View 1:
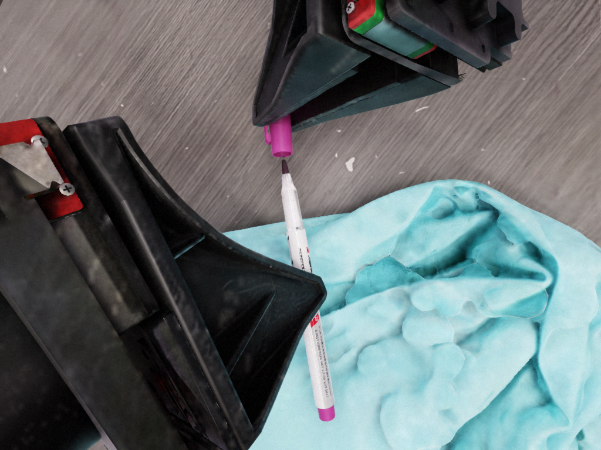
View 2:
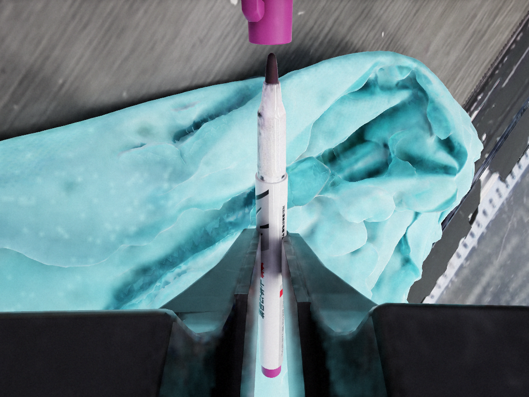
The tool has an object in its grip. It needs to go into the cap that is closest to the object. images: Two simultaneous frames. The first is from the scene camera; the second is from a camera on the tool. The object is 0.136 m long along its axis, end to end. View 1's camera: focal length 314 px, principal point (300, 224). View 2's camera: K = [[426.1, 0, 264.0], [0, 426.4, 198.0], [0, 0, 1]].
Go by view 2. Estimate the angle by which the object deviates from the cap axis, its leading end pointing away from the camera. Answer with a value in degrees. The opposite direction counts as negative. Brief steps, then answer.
Leading end at (271, 53)
50 mm back along its center line: (271, 210)
If it were straight, that would be at (271, 222)
The difference has a component of 10.4 px further from the camera
At about 1.59 px/mm, that's 10.4 / 1.59 = 6.5 mm
Its back end leans asin(6.5 / 50) = 7° that way, so its leading end points nearer to the camera
Answer: -7
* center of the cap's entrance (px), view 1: (282, 154)
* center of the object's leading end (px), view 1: (283, 159)
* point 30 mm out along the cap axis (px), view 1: (287, 212)
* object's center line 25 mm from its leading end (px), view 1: (291, 208)
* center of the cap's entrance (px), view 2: (270, 41)
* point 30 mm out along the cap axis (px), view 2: (270, 153)
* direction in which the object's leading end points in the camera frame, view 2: [-0.01, -0.82, -0.57]
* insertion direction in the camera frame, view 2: [-0.01, -0.89, -0.46]
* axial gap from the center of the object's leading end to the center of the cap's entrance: 2.7 mm
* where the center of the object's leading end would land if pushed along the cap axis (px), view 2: (271, 41)
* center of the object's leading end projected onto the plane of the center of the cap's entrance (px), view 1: (283, 154)
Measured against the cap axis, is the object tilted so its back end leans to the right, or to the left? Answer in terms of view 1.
right
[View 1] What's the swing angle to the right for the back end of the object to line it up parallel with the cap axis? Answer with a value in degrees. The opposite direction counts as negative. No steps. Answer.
-5
